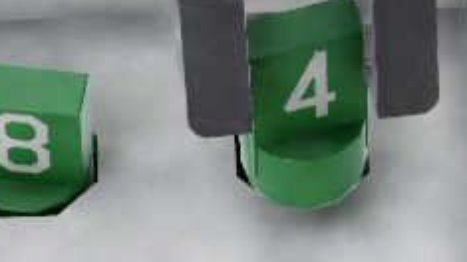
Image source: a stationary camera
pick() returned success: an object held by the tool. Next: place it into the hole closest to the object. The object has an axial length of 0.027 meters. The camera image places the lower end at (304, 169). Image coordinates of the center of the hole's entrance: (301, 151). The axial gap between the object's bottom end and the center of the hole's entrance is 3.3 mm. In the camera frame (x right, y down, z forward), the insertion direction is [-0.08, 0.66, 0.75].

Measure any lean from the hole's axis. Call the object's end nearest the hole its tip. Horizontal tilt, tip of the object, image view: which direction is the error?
Right
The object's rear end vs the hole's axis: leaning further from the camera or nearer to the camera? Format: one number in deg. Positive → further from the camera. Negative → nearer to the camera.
5
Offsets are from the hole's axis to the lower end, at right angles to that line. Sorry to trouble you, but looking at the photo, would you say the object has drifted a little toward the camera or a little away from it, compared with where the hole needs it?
toward
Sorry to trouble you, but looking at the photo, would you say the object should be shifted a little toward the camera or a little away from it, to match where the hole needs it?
away
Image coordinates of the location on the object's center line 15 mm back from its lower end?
(302, 92)
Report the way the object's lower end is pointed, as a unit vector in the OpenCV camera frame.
[-0.02, 0.73, 0.68]
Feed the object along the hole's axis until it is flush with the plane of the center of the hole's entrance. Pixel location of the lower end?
(304, 183)
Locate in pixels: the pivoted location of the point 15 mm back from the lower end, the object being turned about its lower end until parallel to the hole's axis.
(308, 100)
